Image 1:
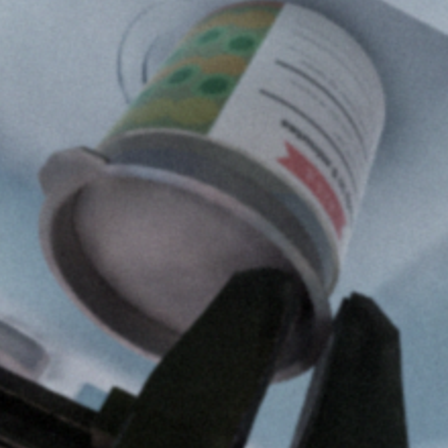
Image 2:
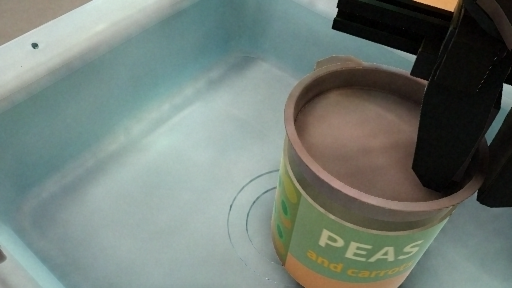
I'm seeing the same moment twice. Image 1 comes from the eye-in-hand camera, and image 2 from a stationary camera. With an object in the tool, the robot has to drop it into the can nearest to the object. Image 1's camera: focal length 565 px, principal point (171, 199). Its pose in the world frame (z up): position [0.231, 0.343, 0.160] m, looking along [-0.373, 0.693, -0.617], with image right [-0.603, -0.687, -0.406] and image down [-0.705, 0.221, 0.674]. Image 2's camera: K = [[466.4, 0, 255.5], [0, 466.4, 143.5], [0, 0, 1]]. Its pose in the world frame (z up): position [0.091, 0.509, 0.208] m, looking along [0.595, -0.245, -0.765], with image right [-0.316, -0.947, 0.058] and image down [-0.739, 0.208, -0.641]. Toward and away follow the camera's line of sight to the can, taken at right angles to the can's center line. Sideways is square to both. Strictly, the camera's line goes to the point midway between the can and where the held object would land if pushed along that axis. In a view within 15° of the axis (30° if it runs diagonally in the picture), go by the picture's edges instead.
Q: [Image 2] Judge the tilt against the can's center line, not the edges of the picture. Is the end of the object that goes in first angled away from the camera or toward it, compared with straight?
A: toward
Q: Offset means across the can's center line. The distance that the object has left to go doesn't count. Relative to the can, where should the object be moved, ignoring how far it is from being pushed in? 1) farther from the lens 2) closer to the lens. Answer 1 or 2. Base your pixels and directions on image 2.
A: 1
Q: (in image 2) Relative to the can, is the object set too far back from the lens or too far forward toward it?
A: Too far forward toward the lens, 0.8 mm.
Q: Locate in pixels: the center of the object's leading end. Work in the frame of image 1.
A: (191, 256)
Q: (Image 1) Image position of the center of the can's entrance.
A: (200, 239)
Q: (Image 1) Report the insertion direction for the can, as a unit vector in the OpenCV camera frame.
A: [0.41, -0.67, 0.62]
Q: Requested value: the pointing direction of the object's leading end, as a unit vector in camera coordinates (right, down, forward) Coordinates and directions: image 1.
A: [0.39, -0.63, 0.67]
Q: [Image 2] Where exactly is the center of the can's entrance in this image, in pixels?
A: (373, 154)
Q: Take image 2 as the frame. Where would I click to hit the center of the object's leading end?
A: (376, 147)
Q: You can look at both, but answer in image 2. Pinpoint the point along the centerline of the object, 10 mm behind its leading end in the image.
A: (385, 126)
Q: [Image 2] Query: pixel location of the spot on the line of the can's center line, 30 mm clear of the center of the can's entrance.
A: (398, 92)
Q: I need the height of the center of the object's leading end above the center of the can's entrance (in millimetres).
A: 4.8
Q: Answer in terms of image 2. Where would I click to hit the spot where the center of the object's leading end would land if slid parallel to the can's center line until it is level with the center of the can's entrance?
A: (373, 156)
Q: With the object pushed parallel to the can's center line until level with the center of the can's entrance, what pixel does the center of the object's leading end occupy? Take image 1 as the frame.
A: (199, 241)
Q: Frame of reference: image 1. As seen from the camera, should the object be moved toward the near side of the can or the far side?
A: near
